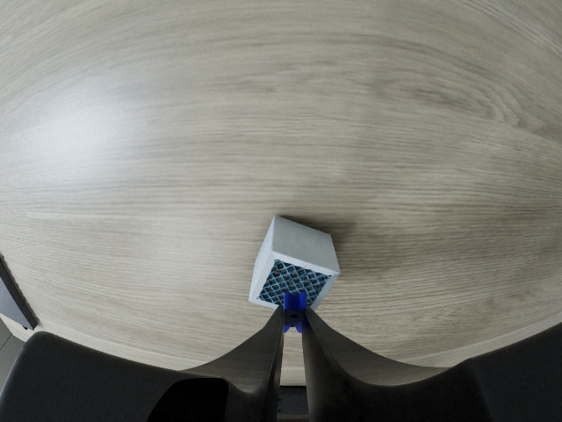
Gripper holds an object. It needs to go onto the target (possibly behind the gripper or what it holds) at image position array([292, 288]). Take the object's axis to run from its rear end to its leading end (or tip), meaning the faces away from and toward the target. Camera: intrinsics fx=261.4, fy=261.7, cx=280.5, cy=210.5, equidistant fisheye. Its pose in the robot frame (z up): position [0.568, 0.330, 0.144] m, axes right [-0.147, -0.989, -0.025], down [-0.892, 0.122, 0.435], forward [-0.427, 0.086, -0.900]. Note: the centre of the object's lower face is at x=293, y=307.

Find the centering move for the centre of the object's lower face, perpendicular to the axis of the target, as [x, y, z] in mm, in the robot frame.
[-0.3, 0.0, 0.0]
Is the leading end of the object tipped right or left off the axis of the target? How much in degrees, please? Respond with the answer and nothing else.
1 degree right
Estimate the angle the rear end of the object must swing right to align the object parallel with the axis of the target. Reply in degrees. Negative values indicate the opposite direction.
1
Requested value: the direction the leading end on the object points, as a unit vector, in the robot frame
[0.41, -0.06, -0.91]
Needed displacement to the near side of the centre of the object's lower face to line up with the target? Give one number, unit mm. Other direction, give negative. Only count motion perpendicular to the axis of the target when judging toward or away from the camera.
-0.3
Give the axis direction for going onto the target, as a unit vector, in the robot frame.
[0.00, 0.00, -1.00]
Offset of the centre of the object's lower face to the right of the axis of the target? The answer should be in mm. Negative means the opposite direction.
0.0
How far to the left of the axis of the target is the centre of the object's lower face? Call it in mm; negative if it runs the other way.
0.0
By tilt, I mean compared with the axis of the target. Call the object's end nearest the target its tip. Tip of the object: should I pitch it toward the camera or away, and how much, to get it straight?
Away, 24°
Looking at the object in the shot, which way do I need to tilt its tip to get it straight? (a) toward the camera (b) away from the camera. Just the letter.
b
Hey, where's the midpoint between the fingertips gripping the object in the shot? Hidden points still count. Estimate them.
x=292, y=310
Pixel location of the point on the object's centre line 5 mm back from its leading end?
x=293, y=317
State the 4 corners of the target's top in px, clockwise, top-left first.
x=270, y=249, x=342, y=271, x=310, y=318, x=247, y=301
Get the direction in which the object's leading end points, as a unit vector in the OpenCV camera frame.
[0.03, -0.77, 0.64]
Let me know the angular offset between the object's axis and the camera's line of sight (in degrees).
71
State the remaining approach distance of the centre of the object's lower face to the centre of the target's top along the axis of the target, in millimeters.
14.7 mm
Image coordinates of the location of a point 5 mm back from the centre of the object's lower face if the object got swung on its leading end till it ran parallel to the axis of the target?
x=293, y=315
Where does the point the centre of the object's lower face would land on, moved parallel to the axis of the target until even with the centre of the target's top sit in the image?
x=292, y=287
